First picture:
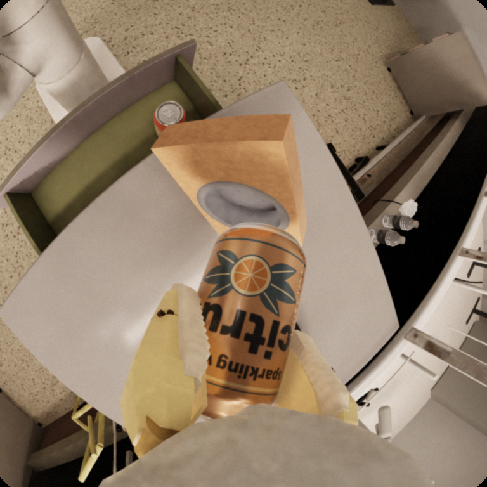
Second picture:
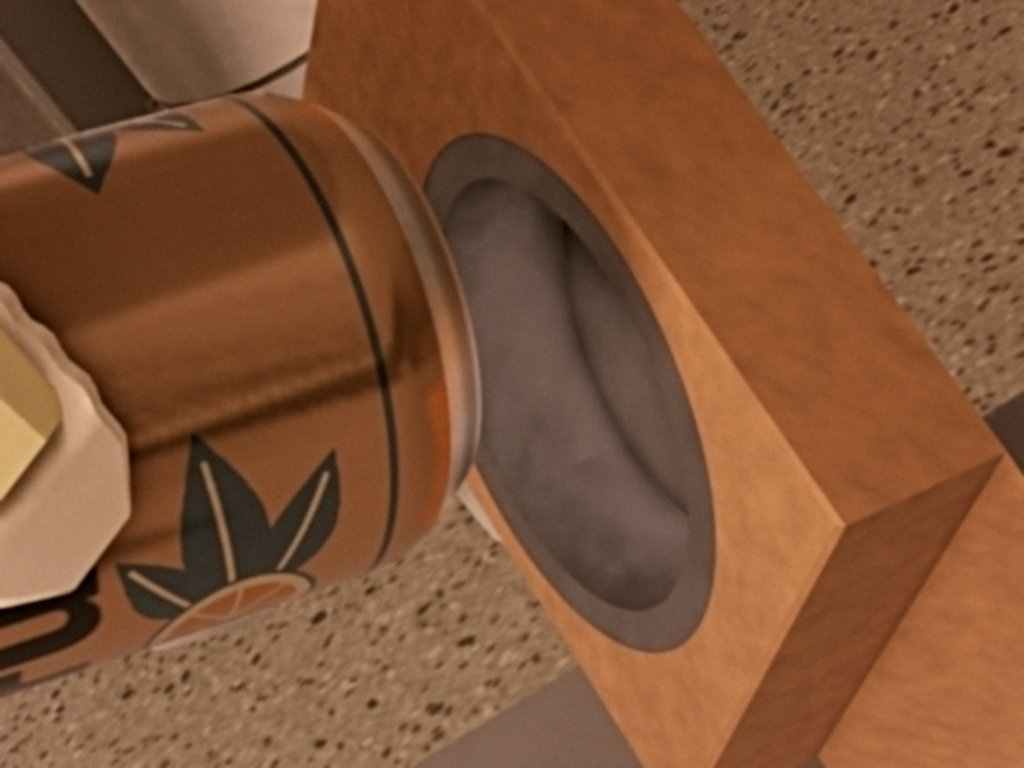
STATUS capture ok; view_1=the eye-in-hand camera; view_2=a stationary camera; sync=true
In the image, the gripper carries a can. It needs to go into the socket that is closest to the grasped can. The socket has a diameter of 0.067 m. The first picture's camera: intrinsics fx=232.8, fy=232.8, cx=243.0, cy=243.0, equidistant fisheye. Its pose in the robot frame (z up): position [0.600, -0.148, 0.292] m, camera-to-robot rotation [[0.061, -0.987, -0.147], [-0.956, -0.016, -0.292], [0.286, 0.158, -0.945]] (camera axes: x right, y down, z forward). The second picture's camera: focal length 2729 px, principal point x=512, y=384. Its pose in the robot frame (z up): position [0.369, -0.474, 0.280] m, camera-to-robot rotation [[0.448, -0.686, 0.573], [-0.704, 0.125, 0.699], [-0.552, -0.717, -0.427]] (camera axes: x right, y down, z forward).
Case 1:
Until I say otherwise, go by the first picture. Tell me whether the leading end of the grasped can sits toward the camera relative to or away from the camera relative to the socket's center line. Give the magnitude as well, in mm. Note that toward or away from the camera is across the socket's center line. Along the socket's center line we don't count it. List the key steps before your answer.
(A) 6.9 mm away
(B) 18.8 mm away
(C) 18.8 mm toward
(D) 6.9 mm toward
The first picture: leading end at x=264, y=242, socket at x=241, y=211
The second picture: leading end at x=389, y=308, socket at x=556, y=396
Let g be the gap along the axis, d the offset away from the first picture's camera, and s the offset to the right in the first picture
s ≈ 23.3 mm
In the first picture it looks 15.1 mm out along the axis: 0.89 g + 0.46 d - 0.03 s = 15.1
In the second picture it looks -19.5 mm across the axis (down is positive): 1.0 d - 0.03 s = -19.5
Solving: g = 27.5 mm, d = -18.8 mm
So: C

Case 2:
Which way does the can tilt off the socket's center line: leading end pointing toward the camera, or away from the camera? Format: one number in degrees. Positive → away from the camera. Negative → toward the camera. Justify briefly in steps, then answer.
If it were straight, the can would be seen about 68° from end-on
It's seen about 64° from end-on
Its back end leans 68 - 64 = 4° toward the camera, so its leading end points away from the camera
So: 4

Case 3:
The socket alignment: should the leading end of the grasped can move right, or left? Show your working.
Leading end at x=264, y=242, socket at x=241, y=211
Gap along the axis ≈ 27.7 mm
Pushed straight in, it lands at x=273, y=210
Its miss has a component of 29.5 px right
Scale that way ≈ 1.26 px/mm
Offset = 29.5 / 1.26 = 23.4 mm
So: Left

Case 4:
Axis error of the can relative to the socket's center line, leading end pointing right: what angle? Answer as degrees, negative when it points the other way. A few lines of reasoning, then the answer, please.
Leading end at x=264, y=242
50 mm back along its center line: x=245, y=311
If it were straight, that would be at x=243, y=311
The difference has a component of 1.5 px right
At about 1.55 px/mm, that's 1.5 / 1.55 = 1.0 mm
Its back end leans asin(1.0 / 50) = 1° that way, so its leading end points left
So: -1
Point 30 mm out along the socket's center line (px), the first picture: x=230, y=244
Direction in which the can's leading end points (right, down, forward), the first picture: [0.27, -0.87, 0.42]
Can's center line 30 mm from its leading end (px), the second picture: x=182, y=369
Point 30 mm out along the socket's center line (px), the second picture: x=376, y=472
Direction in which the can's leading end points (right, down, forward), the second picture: [0.87, -0.28, 0.41]
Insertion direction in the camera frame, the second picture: [0.85, -0.35, 0.39]
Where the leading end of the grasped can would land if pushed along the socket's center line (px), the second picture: x=564, y=239

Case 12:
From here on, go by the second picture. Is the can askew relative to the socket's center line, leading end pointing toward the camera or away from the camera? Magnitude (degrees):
Away, 1°

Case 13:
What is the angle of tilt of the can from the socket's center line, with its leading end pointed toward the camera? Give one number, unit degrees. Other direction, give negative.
-1
